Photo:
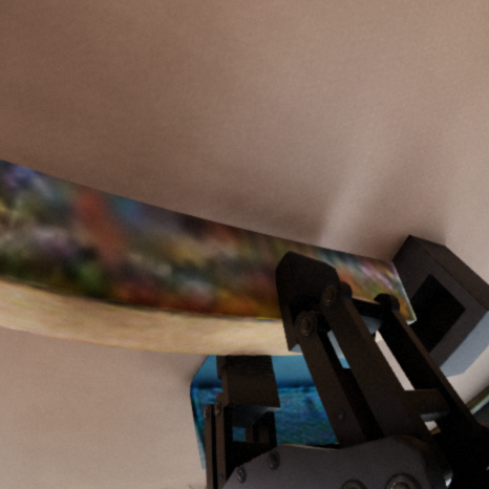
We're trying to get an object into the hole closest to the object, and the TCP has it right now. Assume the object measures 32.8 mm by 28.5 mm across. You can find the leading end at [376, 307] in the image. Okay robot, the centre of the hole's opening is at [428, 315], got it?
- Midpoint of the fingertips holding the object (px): [269, 300]
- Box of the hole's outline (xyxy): [394, 272, 466, 358]
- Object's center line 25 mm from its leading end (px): [336, 305]
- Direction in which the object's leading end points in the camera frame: [0.74, 0.26, 0.62]
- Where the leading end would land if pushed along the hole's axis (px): [425, 310]

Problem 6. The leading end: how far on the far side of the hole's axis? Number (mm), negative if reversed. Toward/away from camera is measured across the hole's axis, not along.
2.0

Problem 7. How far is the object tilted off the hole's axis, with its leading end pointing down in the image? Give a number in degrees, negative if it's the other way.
-1.3

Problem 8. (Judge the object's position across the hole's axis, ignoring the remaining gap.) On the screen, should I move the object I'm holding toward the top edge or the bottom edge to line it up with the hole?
bottom

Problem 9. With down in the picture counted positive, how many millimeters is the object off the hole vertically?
-2.3 mm

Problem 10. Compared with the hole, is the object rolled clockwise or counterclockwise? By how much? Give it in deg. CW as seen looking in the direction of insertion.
20.5 degrees clockwise

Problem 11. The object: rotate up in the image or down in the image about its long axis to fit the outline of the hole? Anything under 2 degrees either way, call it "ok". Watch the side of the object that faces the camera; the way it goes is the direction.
Up

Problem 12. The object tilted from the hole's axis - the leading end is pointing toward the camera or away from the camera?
Away

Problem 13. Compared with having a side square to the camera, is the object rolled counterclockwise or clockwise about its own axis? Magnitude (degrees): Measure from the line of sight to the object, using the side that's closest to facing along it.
28.7 degrees counterclockwise
